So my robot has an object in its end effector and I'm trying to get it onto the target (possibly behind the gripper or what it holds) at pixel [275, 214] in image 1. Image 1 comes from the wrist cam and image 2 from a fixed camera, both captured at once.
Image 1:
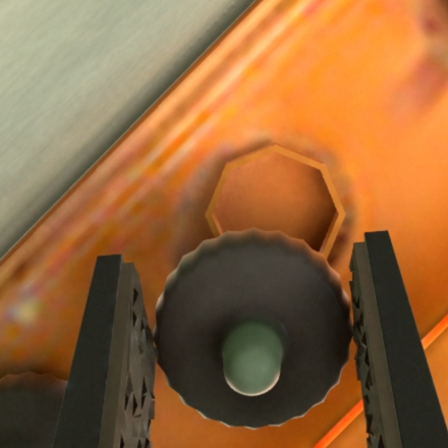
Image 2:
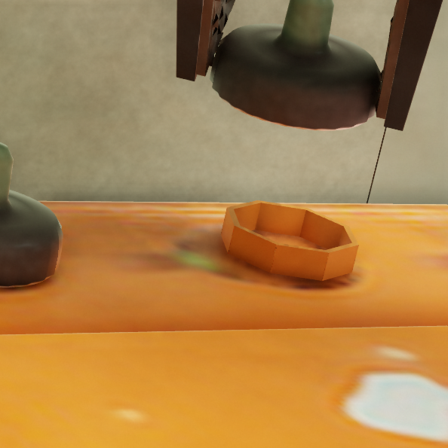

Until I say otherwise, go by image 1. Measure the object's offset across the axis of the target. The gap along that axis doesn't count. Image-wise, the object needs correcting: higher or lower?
Higher

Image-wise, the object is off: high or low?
Low

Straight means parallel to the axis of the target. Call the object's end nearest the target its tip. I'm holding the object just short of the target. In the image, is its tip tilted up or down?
Up

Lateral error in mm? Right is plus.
-4.3 mm

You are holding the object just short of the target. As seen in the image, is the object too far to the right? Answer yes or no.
No
